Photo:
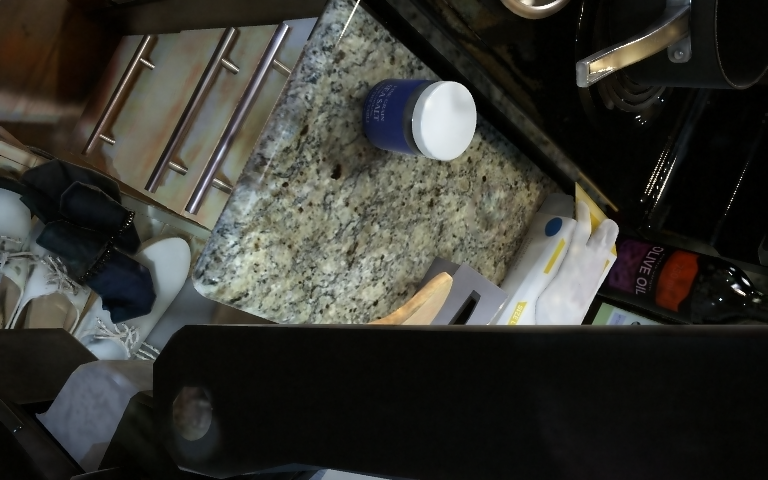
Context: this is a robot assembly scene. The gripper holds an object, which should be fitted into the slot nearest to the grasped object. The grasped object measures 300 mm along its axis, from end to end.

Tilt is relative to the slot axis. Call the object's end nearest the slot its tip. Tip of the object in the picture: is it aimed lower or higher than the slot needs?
higher
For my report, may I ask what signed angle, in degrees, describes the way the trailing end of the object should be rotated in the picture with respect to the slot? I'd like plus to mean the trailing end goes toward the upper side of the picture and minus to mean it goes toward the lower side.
+8°
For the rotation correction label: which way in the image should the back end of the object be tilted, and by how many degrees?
Right, 7°
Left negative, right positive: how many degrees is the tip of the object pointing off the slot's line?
7°
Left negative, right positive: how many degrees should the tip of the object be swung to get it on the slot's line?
-7°
